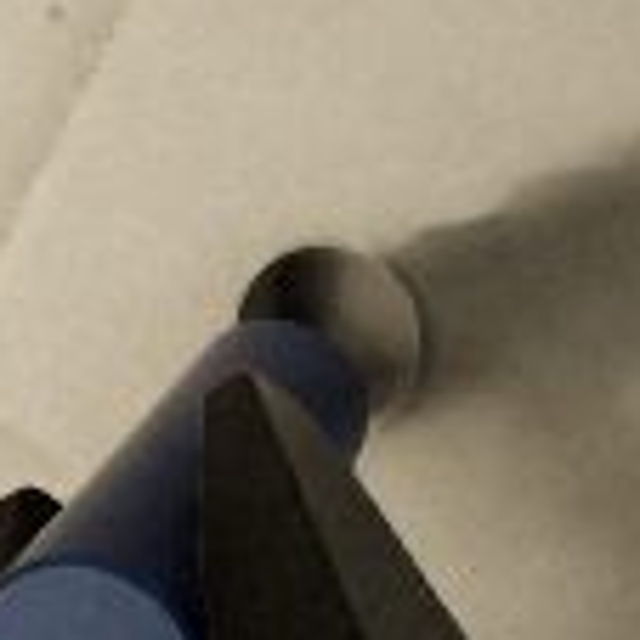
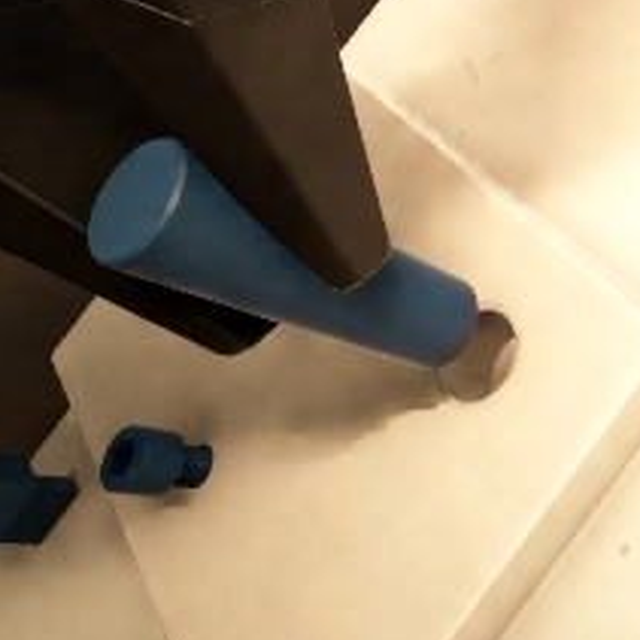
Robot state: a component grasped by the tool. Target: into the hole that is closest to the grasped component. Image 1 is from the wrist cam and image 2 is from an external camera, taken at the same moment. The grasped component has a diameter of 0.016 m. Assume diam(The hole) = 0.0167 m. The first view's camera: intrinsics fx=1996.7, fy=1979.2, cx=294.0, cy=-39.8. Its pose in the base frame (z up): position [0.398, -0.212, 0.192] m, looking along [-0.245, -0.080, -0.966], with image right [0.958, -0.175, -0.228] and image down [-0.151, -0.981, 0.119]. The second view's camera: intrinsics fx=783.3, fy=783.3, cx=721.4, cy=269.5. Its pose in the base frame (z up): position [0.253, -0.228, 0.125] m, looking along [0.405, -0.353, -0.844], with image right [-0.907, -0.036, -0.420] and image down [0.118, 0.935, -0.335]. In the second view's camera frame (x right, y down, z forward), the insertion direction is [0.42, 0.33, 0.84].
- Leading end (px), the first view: [277, 407]
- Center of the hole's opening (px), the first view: [327, 336]
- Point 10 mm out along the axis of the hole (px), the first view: [302, 371]
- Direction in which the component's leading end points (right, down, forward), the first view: [0.24, -0.13, 0.96]
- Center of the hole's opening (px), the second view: [477, 355]
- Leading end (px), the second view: [441, 322]
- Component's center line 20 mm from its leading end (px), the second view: [342, 283]
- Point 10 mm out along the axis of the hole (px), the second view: [436, 340]
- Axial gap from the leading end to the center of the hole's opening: 0.0118 m
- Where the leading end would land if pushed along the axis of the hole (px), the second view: [489, 341]
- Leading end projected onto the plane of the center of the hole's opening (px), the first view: [308, 364]

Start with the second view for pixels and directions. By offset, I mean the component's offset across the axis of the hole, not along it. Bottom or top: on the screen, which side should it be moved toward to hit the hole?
bottom

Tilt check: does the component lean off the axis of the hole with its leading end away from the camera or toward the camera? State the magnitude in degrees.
0 deg

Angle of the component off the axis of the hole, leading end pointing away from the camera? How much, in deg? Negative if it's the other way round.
0

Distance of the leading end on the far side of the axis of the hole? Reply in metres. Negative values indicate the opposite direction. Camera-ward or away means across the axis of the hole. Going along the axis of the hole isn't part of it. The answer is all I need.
-0.0013

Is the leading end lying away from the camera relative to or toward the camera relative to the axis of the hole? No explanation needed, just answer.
Toward
